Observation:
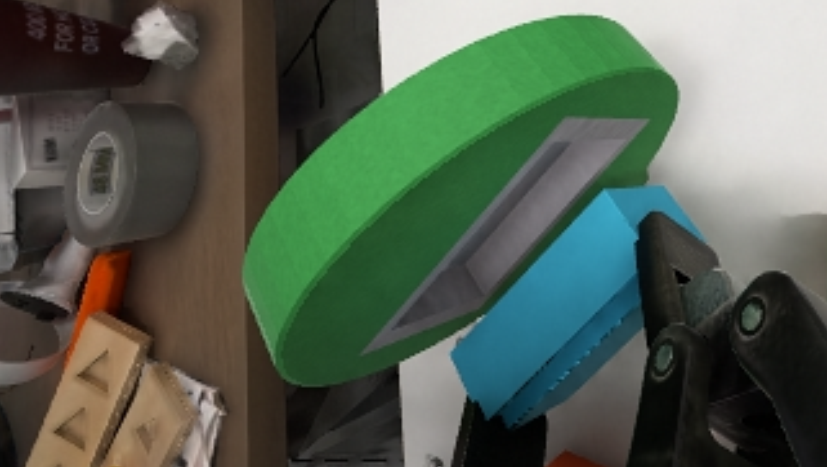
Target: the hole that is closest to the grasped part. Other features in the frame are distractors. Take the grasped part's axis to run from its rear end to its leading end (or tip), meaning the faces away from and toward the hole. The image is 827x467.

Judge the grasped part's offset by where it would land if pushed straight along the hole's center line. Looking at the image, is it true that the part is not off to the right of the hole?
No
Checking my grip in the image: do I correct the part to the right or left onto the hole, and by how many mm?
Left, 4 mm
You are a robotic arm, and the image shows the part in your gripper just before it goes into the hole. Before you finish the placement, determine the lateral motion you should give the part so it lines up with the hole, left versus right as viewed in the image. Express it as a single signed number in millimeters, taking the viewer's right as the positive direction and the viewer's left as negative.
-4 mm
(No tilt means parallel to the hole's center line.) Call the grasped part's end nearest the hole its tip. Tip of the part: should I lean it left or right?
Left.
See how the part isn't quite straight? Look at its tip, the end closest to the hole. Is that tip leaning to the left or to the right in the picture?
Right
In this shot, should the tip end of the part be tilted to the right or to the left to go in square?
It should be tilted to the left.
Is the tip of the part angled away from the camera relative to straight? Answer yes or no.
yes
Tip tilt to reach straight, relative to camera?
3° toward the camera.
